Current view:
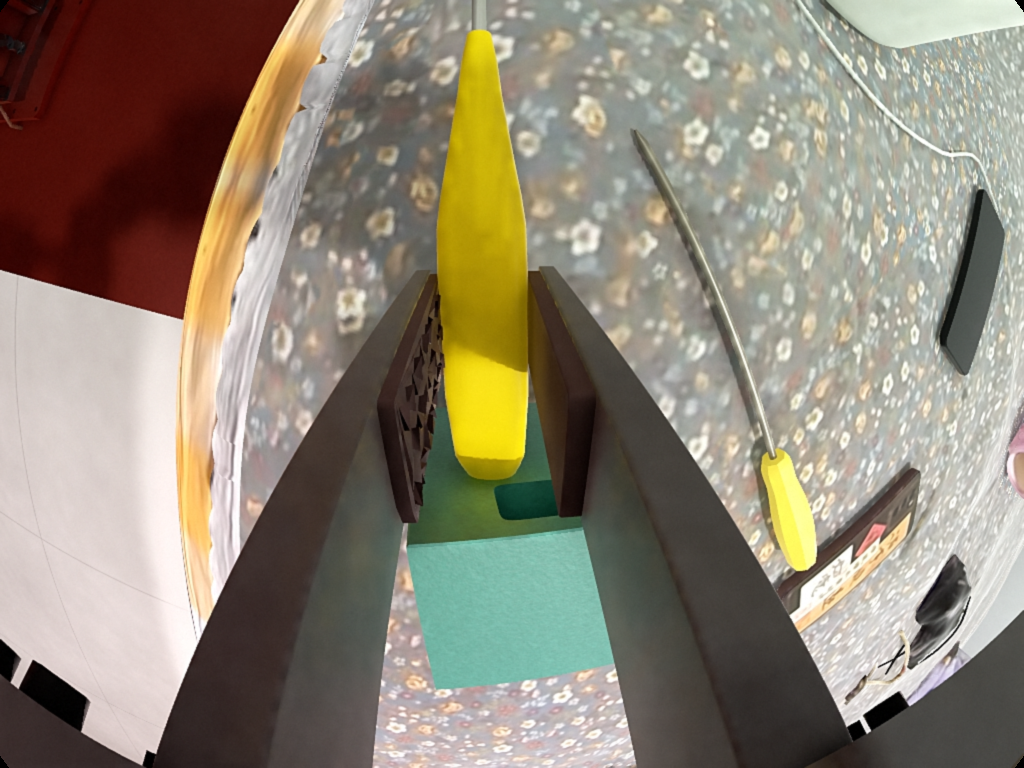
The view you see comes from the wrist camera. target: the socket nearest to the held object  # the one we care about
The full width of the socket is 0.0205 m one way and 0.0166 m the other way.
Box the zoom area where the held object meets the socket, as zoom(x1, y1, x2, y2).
zoom(330, 180, 740, 590)
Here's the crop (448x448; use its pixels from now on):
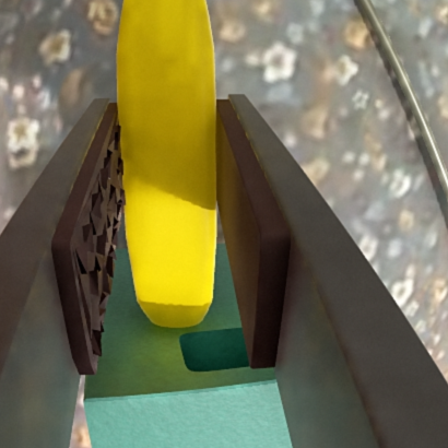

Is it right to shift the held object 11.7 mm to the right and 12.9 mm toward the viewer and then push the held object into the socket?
Not yet. Tilt the held object's back end 11° away from the viewer, pivoting on its leading end. Turn it 11° anticlockwise, as seen from its back end. Then make that move, and guide it straight in.

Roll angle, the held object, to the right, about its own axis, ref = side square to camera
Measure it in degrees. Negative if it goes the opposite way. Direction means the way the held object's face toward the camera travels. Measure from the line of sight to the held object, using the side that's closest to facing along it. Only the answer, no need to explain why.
-5

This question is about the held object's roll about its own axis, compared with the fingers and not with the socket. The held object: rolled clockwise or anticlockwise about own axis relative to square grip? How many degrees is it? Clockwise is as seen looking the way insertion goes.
5° clockwise

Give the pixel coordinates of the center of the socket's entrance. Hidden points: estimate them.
(229, 347)

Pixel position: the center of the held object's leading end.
(176, 314)

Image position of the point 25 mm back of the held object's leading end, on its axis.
(172, 219)

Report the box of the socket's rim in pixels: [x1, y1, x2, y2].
[177, 324, 287, 373]

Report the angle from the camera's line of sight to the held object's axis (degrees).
53

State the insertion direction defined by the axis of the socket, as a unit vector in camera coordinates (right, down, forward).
[0.02, 0.96, 0.27]

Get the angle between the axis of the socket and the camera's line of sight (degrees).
59

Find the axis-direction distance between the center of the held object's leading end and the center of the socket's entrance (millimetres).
1.7

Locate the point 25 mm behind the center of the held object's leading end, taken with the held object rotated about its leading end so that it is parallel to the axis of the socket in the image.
(172, 211)

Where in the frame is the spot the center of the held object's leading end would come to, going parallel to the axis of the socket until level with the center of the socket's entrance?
(176, 320)
